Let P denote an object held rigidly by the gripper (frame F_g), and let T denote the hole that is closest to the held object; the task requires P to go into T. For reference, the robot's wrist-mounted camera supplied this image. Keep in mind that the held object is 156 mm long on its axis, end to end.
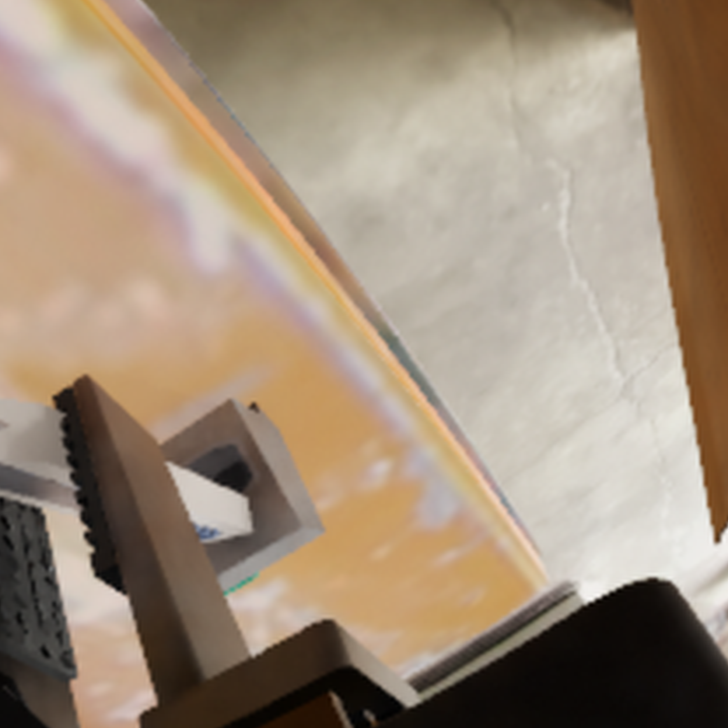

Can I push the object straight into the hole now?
No. Tilt the object's tail end 3° down in the image, pivoting on its leading end. Move the object 1.16 cm up in the image and 0.50 cm farther from the camera. Then guide it straight in.
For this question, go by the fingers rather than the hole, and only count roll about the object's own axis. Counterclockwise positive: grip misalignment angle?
-18°
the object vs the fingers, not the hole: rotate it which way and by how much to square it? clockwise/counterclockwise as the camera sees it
counterclockwise, 18°
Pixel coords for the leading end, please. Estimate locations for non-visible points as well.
(218, 521)
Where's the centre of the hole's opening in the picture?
(214, 479)
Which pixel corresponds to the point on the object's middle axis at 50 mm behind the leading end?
(146, 498)
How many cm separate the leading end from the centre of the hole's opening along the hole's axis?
Hard to tell from this far: roughly 0.00 to 1.70 cm. A closer look would help.
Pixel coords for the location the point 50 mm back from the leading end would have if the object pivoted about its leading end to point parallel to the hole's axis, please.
(139, 506)
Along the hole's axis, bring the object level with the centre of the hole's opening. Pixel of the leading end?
(219, 522)
